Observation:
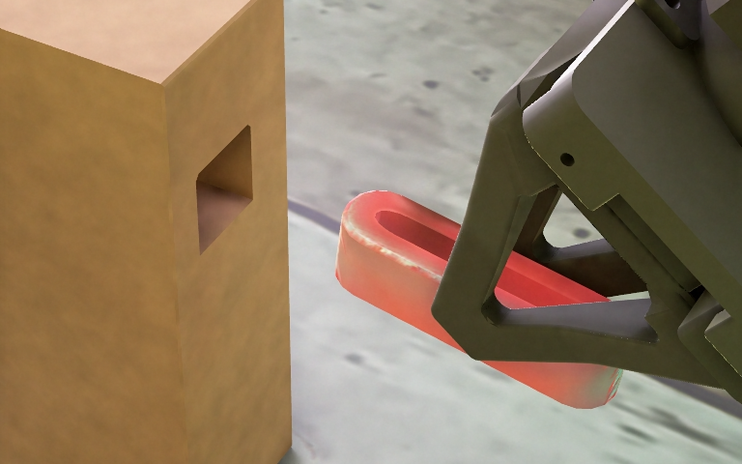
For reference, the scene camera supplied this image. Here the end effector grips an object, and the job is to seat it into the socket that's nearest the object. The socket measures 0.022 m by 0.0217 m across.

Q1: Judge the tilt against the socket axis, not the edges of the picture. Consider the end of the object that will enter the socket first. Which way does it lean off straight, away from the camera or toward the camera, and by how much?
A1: Toward the camera, 4.8°

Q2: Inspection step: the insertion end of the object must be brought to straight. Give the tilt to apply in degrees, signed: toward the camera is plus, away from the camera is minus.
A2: -4.8°

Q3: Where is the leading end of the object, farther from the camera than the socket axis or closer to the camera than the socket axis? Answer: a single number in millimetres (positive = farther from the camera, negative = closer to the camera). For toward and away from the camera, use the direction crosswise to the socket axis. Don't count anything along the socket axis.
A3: -1

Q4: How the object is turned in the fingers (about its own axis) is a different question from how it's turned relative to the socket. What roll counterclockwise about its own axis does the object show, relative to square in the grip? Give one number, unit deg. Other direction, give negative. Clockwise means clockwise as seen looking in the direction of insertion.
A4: 3.6
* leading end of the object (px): [345, 226]
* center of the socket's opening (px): [225, 188]
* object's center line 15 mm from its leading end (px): [406, 258]
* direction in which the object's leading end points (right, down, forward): [-0.85, -0.44, 0.28]
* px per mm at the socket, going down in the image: 4.6
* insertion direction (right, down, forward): [-0.88, -0.32, 0.36]
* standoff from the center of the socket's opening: 30 mm
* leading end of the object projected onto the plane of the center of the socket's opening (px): [224, 183]
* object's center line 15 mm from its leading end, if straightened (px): [408, 249]
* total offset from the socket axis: 2 mm
